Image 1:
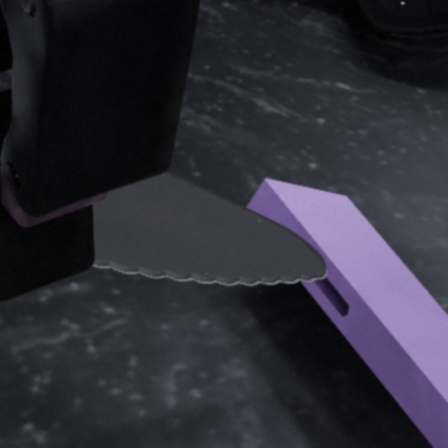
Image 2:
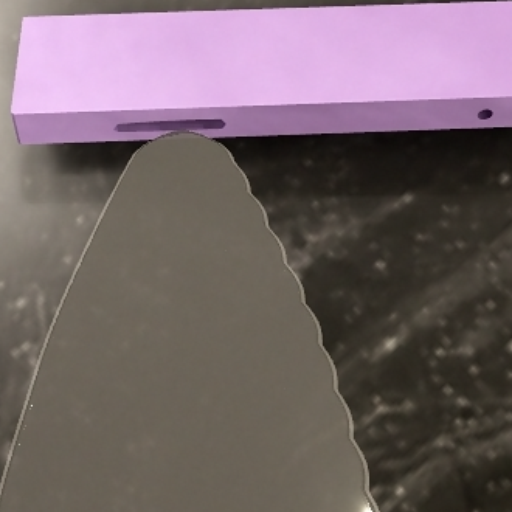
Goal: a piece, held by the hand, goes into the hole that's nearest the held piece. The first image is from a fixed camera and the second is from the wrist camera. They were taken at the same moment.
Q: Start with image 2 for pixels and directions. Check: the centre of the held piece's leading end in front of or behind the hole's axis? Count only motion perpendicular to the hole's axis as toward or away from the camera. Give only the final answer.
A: in front

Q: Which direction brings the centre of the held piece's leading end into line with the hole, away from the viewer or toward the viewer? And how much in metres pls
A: 0.0085 m away

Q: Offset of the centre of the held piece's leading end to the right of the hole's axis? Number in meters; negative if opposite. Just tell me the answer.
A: 0.0023

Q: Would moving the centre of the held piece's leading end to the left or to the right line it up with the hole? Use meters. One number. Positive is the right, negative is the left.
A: -0.0023

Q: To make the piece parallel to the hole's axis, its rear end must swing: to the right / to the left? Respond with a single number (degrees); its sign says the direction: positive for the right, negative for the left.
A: 0

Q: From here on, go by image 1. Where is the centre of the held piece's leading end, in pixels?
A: (320, 255)

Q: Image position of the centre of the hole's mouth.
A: (321, 281)

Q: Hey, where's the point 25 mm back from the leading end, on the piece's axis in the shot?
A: (244, 241)

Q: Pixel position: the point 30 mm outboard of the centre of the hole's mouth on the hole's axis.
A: (231, 264)

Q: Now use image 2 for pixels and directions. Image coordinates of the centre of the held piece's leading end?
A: (180, 129)

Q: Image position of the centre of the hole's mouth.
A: (169, 125)

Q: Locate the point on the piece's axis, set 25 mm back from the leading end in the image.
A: (182, 230)

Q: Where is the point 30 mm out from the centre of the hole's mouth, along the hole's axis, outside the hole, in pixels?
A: (171, 240)

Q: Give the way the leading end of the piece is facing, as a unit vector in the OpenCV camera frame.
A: [-0.04, -0.75, 0.66]

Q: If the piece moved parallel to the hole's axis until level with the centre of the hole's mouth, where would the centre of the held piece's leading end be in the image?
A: (180, 98)

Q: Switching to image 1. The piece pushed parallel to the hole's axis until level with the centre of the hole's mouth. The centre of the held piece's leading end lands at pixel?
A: (346, 260)
